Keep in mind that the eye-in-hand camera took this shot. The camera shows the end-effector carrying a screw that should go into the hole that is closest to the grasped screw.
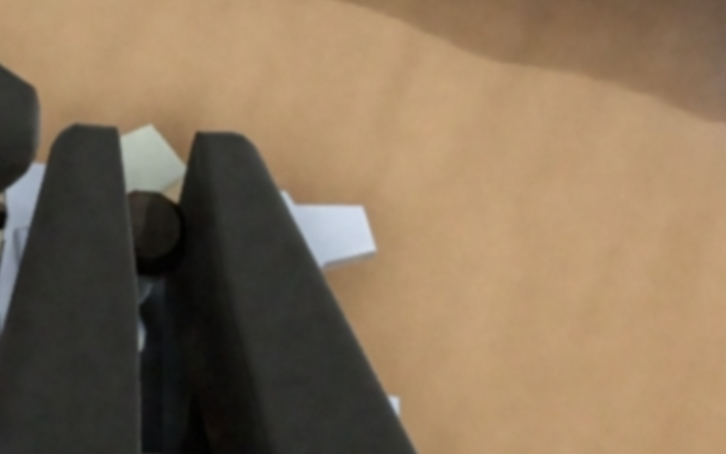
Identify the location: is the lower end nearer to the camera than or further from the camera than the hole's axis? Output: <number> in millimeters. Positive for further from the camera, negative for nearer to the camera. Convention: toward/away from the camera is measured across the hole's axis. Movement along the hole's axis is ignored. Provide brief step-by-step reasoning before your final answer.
Lower end at (126, 289), hole at (111, 332)
Gap along the axis ≈ 0.5 mm
Pushed straight in, it lands at (125, 293)
Its miss has a component of 42.0 px further from the camera
Scale that way ≈ 14.78 px/mm
Offset = 42.0 / 14.78 = 2.8 mm
Final answer: 2.8
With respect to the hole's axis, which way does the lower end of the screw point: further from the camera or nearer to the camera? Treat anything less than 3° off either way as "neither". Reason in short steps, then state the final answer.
If it were straight, the screw would be seen about 25° from end-on
It's seen about 23° from end-on
Its top leans 25 - 23 = 2° nearer to the camera, so its lower end points further from the camera
Final answer: neither
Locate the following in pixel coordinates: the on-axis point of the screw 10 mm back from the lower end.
(147, 226)
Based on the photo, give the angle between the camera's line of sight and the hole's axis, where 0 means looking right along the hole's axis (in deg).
24°
